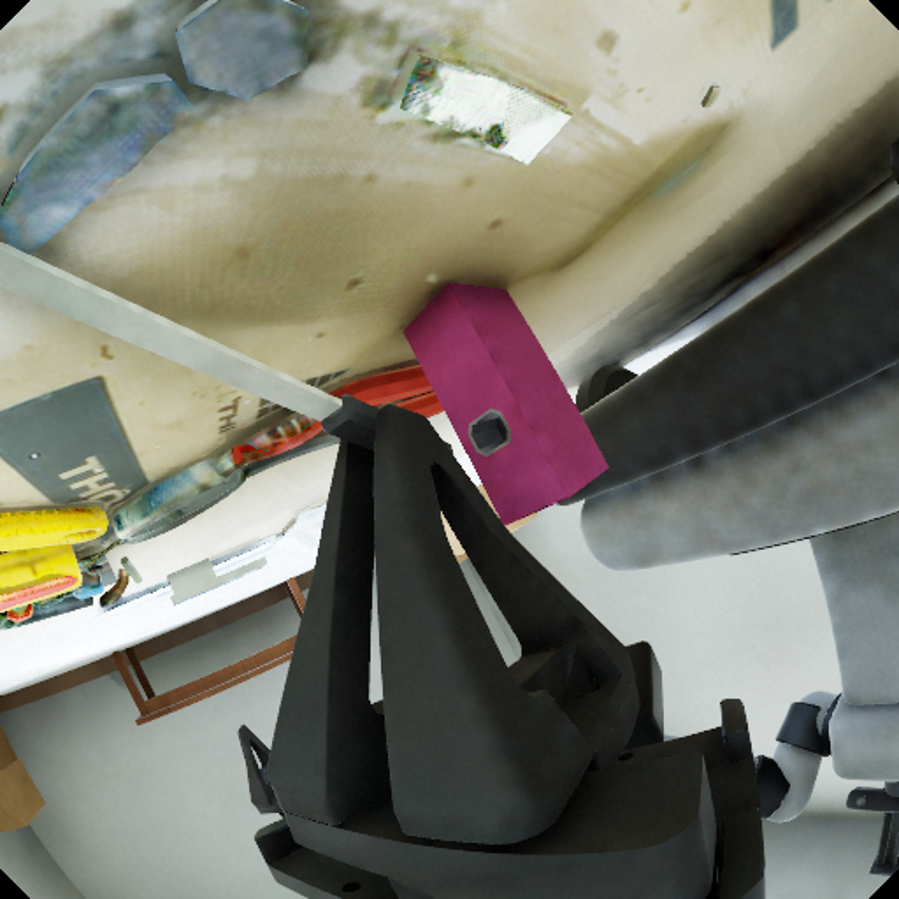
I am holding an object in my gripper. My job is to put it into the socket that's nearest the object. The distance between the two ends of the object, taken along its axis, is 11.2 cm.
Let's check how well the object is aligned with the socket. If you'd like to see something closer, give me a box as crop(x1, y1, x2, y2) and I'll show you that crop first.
crop(400, 370, 580, 550)
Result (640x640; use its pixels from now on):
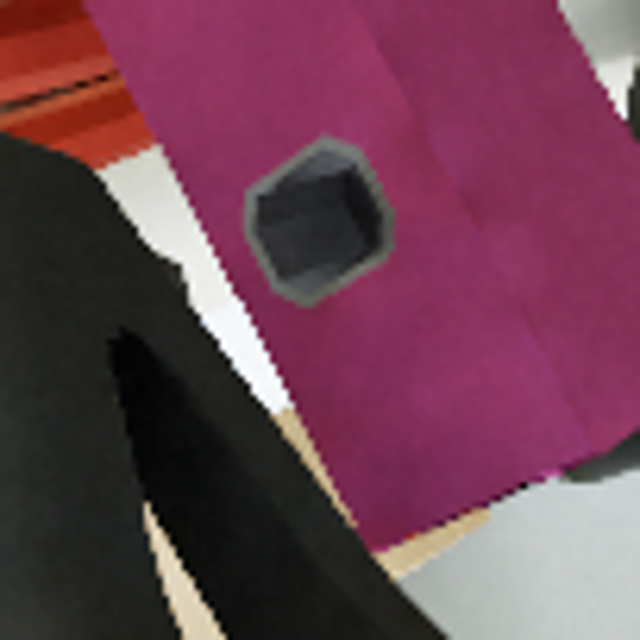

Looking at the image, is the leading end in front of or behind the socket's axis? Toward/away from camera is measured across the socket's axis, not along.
Behind

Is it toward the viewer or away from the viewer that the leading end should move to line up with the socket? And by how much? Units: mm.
1.7 mm toward

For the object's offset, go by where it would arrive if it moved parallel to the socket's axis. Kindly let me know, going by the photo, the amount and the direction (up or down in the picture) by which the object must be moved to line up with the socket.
Up, 2.6 mm

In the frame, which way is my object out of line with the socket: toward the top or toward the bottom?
bottom

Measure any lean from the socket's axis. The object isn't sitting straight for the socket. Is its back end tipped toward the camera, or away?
Toward

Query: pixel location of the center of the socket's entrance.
[316, 223]

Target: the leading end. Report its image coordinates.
[149, 315]

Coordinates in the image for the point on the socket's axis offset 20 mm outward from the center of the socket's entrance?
[155, 275]

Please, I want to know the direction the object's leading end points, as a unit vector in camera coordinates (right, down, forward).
[0.57, 0.26, 0.78]

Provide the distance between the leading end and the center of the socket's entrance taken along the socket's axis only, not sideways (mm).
20.3

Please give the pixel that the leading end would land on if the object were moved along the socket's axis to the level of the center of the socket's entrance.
[310, 258]

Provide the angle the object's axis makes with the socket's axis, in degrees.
28.6
